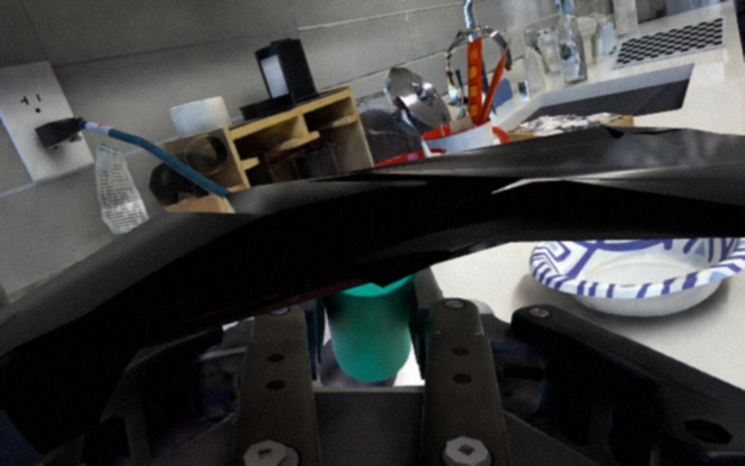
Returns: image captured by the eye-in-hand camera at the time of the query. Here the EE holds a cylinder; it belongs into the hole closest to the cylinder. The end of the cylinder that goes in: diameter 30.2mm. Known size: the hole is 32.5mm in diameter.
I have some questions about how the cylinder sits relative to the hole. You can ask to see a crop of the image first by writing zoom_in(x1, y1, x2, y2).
zoom_in(250, 240, 470, 460)
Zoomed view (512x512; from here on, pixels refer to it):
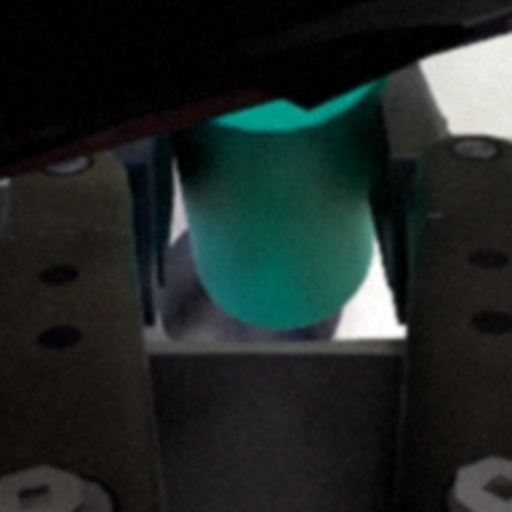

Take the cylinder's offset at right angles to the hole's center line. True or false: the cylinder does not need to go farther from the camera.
True

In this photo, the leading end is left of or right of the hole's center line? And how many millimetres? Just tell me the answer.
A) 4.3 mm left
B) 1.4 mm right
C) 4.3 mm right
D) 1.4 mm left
C

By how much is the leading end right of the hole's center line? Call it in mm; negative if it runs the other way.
+4.3
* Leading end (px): (283, 244)
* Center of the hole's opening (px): (250, 290)
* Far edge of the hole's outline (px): (264, 206)
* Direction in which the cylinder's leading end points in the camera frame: [0.03, 0.62, 0.78]
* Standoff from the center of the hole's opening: 14.2 mm
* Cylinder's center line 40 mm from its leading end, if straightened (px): (306, 119)
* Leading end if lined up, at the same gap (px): (255, 255)
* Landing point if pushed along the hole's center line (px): (277, 279)
